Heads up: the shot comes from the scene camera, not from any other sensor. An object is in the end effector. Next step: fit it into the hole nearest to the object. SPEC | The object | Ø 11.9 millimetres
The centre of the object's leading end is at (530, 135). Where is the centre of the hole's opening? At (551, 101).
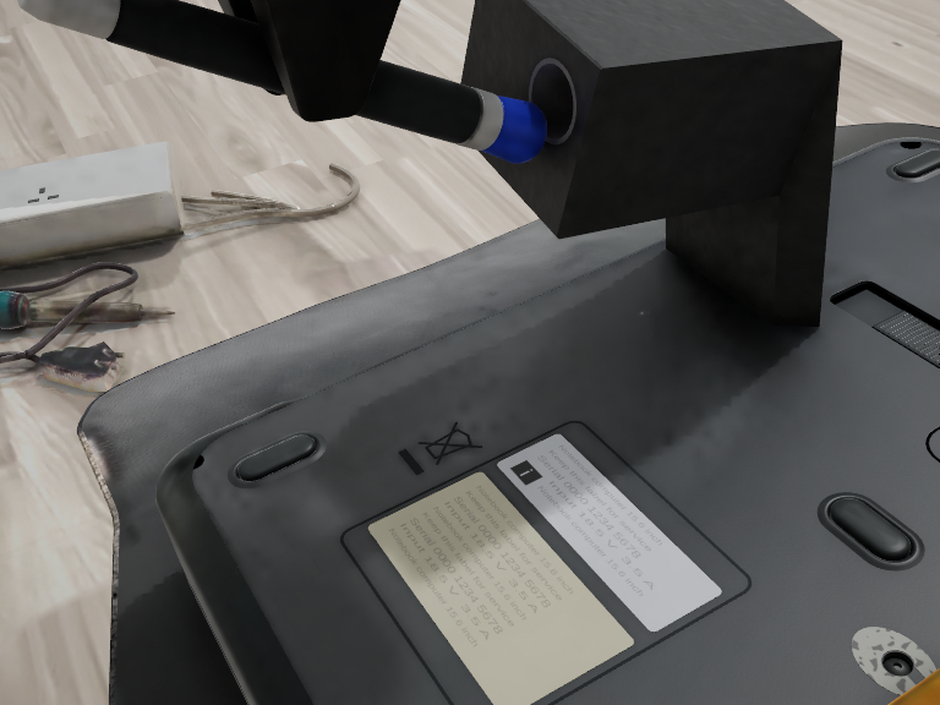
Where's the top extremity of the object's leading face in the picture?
(534, 106)
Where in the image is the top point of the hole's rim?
(547, 63)
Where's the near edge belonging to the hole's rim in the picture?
(572, 98)
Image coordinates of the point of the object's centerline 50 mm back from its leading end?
(305, 69)
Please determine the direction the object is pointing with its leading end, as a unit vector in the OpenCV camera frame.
[0.77, 0.10, 0.63]
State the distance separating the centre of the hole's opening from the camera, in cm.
21.8 cm
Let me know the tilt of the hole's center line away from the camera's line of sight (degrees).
57°
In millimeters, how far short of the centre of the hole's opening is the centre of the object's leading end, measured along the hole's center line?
2.7 mm
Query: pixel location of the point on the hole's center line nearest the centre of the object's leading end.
(539, 103)
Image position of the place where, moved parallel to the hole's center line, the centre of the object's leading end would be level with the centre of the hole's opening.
(542, 133)
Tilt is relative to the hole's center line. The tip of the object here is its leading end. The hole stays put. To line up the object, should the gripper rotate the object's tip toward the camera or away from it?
Rotate the tip 10° toward the camera.
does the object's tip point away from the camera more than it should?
yes
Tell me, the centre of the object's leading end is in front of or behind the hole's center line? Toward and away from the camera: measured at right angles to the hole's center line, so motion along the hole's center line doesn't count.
Behind
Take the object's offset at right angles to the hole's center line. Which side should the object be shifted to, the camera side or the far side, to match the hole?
The camera side, 4.6 mm.
